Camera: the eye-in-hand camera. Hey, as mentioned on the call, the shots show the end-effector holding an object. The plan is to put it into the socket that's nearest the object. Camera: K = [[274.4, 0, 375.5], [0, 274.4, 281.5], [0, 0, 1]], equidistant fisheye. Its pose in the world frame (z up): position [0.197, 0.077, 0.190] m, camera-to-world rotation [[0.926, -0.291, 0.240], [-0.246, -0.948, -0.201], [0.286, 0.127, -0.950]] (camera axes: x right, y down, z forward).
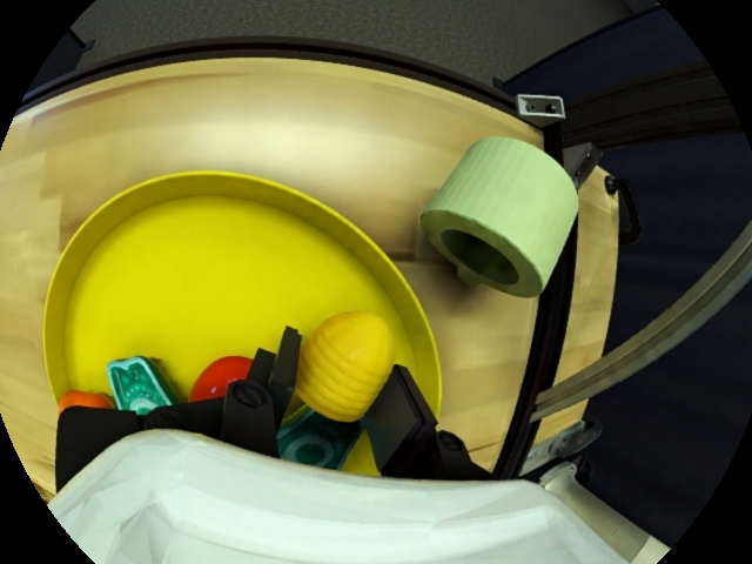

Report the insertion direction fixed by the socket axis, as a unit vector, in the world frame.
[0.78, 0.62, 0.00]

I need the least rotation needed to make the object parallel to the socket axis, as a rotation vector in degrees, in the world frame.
[-6, 7, -2]

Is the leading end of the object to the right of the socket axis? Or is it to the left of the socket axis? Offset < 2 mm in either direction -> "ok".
Left

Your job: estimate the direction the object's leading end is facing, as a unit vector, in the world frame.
[0.75, 0.64, 0.16]

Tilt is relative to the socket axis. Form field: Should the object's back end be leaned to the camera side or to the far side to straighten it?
The back end should be leaned 9.4° to the camera side.

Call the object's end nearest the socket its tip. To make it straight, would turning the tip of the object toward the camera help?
No
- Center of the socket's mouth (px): (479, 258)
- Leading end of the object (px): (380, 315)
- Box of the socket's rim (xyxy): [440, 229, 518, 284]
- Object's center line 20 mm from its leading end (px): (352, 352)
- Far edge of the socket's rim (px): (469, 267)
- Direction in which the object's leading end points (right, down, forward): [0.58, -0.81, -0.11]
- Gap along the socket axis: 44 mm
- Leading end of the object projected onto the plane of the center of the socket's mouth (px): (438, 230)
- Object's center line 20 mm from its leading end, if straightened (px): (352, 355)
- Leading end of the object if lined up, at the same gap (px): (422, 345)
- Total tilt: 9.7°
